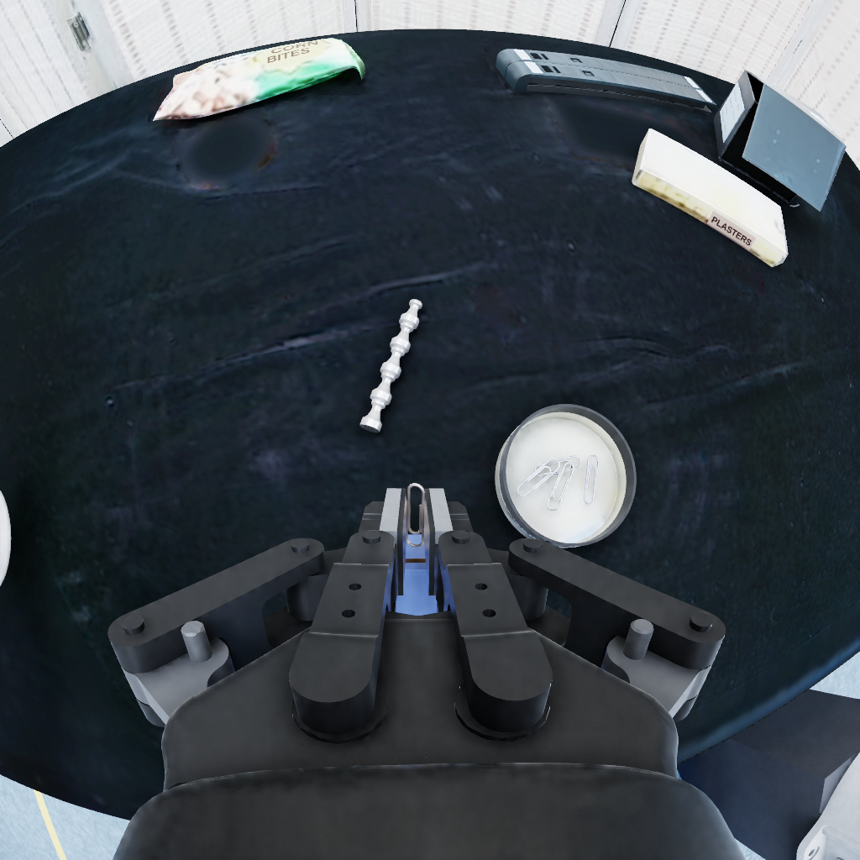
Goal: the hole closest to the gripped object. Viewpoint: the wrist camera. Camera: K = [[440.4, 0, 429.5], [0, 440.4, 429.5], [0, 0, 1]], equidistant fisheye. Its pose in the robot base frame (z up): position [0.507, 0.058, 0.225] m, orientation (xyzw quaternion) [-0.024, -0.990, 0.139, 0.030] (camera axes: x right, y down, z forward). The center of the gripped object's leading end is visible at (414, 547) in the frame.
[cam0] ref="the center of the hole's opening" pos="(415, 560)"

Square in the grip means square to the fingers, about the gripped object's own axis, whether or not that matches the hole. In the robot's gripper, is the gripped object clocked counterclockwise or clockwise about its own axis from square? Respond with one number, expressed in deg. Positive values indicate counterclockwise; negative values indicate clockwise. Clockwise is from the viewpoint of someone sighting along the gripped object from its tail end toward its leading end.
-20

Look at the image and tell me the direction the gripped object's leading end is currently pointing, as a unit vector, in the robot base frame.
[0.03, 0.78, -0.62]

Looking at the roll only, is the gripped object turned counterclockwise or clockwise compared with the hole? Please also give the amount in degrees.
clockwise, 21°

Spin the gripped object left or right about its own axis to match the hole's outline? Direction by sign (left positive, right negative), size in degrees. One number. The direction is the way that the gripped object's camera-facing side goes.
-21

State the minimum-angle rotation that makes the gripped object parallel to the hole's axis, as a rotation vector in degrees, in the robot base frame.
[10, -1, 0]

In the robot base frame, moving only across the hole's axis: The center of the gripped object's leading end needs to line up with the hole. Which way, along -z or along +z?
-z

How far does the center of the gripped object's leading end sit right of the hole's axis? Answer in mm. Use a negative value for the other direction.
0

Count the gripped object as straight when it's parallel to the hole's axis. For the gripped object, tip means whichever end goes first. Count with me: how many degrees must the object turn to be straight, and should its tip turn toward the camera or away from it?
10 degrees, toward the camera.

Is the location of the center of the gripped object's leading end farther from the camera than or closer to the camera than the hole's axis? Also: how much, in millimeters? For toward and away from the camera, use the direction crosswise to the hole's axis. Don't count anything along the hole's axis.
closer, 3 mm
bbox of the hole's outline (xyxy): [403, 558, 428, 562]
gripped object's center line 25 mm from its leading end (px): (414, 491)
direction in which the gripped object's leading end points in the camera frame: [-0.02, 0.92, 0.38]
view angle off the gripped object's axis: 52°
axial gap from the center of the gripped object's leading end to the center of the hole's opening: 8 mm
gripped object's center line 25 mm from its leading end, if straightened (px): (414, 486)
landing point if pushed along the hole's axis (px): (414, 564)
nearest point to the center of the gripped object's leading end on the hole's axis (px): (415, 543)
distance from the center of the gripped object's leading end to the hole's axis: 3 mm
